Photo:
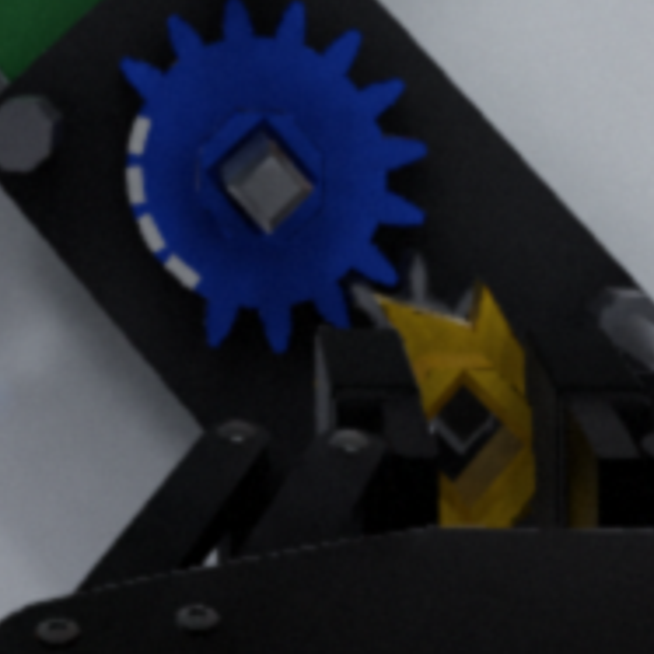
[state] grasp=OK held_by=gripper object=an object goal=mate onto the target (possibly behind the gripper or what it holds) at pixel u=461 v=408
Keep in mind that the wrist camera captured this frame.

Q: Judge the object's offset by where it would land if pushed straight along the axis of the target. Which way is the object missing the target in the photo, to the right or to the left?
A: It's missing it to the left.

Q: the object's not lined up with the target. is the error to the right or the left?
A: to the left

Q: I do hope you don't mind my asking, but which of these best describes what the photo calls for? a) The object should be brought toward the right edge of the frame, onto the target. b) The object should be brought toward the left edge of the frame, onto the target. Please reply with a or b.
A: a
